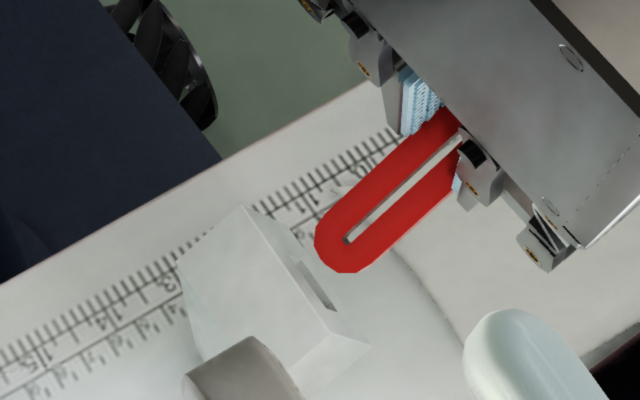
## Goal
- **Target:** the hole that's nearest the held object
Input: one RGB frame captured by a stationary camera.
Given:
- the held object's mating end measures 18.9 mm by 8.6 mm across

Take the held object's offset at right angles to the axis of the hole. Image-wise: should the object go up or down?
Down

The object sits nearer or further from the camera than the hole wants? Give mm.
Nearer, 3.3 mm.

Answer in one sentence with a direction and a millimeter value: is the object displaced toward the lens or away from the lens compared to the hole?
It is displaced 3.3 mm toward the lens.

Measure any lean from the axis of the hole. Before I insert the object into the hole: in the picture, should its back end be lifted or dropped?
Dropped

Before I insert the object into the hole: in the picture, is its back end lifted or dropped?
Lifted

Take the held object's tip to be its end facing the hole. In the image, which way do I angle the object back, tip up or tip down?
Tip up
